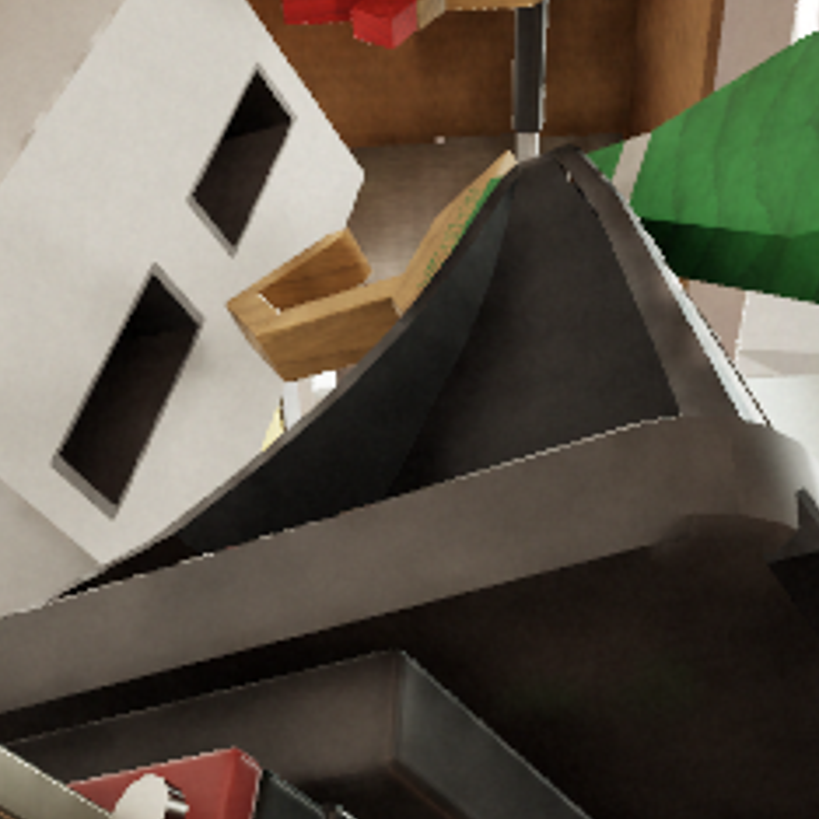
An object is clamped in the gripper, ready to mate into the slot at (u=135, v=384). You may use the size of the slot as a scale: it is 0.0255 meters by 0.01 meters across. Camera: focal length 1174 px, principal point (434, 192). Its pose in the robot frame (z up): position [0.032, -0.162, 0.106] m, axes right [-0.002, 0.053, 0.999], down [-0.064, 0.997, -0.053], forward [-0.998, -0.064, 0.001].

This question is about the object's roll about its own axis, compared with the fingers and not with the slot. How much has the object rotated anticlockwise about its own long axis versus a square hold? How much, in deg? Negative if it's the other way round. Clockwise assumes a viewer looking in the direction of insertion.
-15
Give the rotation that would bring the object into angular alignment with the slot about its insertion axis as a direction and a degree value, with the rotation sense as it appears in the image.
anticlockwise 15 deg
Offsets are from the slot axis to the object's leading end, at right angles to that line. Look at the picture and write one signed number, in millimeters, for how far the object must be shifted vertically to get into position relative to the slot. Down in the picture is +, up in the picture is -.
+5 mm
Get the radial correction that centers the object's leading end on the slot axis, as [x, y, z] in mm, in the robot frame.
[14.3, 5.3, -7.1]
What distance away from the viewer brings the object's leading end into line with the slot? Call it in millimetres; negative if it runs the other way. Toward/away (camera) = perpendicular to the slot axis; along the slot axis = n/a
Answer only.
-16
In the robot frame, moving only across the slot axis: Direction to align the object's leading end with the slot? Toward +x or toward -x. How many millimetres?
+x, 14 mm
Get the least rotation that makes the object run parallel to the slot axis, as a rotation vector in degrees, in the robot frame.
[-5, -1, 3]
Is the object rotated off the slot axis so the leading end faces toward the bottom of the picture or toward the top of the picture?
down
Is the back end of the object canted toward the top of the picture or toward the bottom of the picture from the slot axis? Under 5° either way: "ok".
up
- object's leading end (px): (238, 325)
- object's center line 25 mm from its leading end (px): (404, 274)
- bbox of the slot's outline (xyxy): [58, 272, 199, 508]
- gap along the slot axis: 3 mm
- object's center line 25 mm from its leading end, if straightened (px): (411, 297)
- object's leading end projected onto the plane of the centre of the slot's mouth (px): (219, 328)
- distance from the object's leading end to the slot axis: 17 mm
